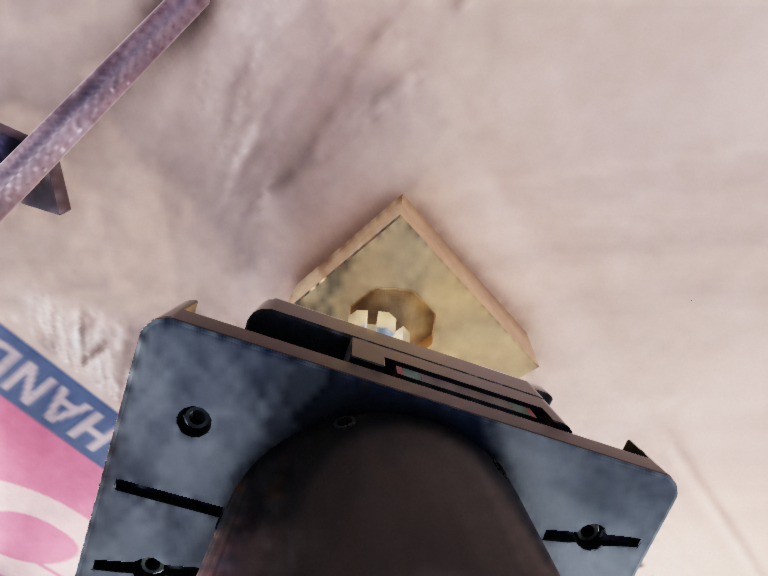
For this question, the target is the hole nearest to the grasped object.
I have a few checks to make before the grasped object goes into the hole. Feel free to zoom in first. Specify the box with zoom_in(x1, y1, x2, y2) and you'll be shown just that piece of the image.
zoom_in(250, 230, 480, 460)
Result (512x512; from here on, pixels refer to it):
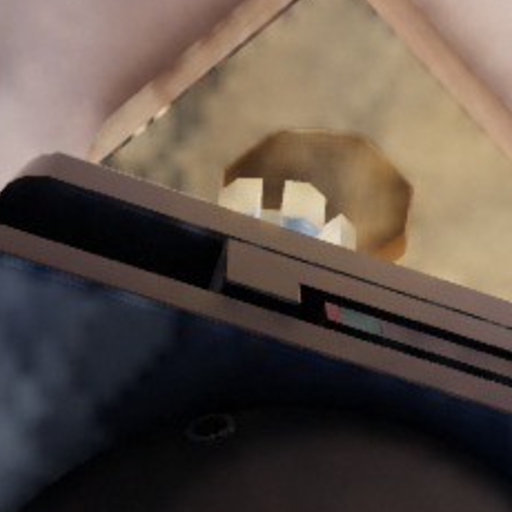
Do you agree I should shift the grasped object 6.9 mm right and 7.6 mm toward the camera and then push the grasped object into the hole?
Yes. It's already straight, so go ahead.
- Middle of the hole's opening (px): (313, 214)
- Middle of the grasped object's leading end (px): (271, 248)
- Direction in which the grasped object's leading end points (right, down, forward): [0.07, -0.48, 0.88]
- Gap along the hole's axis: 2.0 mm
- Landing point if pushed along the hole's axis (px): (272, 242)
